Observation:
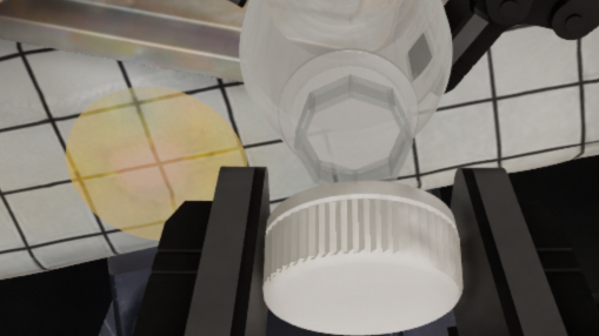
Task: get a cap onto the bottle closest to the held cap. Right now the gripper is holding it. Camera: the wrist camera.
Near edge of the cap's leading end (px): (356, 178)

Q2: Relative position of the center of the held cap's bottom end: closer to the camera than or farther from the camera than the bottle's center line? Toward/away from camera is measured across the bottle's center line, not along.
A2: Closer

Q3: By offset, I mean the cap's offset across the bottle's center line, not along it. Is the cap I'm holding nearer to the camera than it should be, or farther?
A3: It's nearer than it should be.
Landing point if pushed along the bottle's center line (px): (354, 116)

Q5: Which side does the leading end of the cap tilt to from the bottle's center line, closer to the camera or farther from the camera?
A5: Closer
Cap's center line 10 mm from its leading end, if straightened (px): (363, 269)
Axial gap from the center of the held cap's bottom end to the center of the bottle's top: 39.1 mm
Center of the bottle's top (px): (354, 144)
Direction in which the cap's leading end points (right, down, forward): [-0.02, -0.84, 0.54]
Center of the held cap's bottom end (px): (360, 229)
